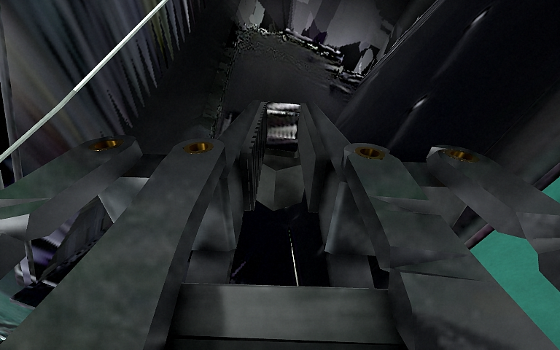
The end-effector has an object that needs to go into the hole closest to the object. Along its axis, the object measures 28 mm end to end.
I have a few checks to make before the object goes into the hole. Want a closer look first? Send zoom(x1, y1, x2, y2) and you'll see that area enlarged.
zoom(220, 70, 330, 180)
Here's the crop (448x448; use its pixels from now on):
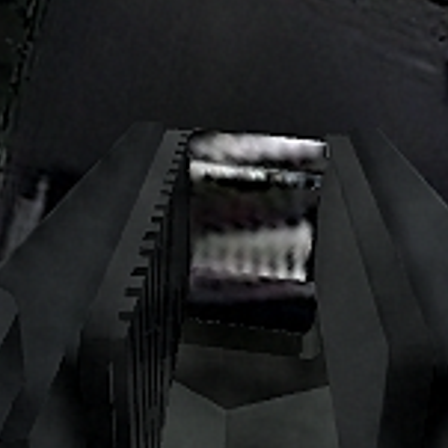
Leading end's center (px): [246, 307]
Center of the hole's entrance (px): [244, 319]
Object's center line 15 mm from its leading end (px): [255, 222]
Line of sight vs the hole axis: 54°
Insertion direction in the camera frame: [-0.06, 0.73, 0.68]
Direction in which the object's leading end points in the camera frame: [-0.08, 0.65, 0.75]
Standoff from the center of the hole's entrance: 2.5 mm
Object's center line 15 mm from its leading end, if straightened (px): [254, 216]
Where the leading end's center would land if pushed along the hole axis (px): [245, 321]
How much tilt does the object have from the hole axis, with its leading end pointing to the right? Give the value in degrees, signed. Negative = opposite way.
-1
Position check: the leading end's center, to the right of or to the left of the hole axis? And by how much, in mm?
Right, 0.2 mm
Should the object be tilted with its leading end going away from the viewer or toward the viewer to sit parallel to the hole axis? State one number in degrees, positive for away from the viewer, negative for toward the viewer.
-6
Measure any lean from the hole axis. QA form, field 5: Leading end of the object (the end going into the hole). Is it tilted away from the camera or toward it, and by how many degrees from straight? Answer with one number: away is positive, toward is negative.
6°
